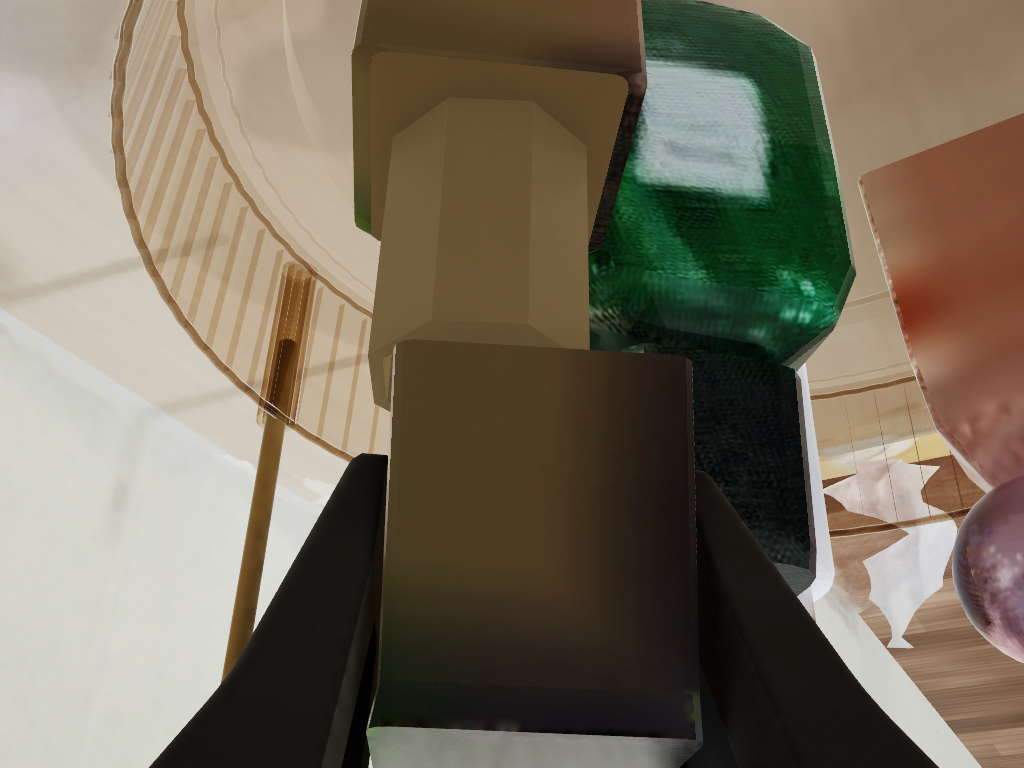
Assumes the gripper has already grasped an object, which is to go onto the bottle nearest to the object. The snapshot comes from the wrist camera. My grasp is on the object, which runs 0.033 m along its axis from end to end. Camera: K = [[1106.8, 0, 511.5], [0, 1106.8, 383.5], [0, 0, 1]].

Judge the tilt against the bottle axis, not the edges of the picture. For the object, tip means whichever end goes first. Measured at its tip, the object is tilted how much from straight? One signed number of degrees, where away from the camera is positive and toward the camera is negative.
-3°

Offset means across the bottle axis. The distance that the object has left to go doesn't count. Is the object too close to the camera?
No.

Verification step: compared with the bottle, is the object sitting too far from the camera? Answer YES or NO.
YES

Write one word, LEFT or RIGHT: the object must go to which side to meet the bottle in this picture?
LEFT

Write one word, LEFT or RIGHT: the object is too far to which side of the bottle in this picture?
RIGHT

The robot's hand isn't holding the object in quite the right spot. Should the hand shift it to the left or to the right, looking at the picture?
It should shift it to the left.
